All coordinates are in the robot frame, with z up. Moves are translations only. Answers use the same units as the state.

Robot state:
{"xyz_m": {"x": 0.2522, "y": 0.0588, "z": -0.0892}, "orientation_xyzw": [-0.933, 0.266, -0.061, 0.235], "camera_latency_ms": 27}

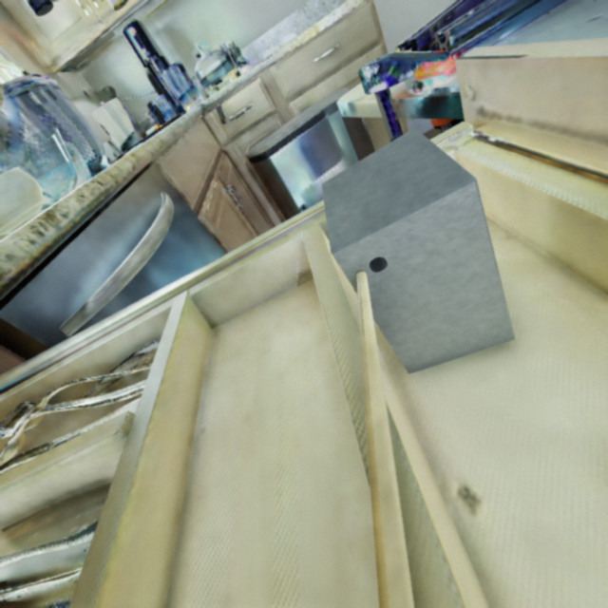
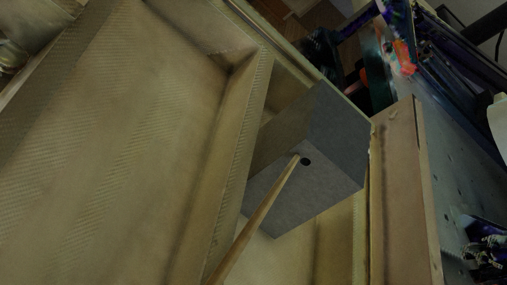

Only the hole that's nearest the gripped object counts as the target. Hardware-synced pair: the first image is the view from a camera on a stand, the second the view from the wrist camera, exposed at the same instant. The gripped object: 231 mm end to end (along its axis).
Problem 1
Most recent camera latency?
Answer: 27 ms
